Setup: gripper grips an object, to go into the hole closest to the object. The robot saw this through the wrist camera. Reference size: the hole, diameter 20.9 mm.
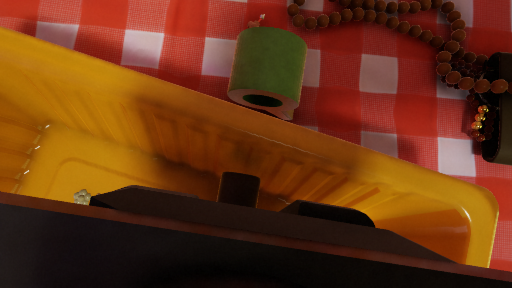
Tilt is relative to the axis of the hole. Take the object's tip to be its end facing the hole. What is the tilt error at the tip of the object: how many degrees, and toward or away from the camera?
4° away from the camera
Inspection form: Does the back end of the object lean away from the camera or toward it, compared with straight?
The back end leans 4° toward the camera.
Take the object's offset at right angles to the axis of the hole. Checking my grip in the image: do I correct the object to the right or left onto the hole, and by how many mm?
Right, 4.2 mm
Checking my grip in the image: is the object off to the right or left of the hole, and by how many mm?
Left, 4.2 mm
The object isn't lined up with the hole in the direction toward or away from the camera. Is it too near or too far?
Too near
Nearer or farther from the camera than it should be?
nearer
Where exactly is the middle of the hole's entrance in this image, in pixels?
(262, 101)
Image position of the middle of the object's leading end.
(241, 174)
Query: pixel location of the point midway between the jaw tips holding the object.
(229, 246)
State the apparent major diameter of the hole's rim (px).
41 px
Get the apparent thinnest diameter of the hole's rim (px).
11 px
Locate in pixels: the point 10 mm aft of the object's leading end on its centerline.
(238, 195)
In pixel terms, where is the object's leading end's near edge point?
(241, 173)
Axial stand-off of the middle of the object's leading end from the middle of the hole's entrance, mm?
38.6 mm
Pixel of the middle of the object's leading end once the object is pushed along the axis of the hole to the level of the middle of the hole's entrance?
(254, 96)
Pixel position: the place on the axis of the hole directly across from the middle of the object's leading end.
(250, 175)
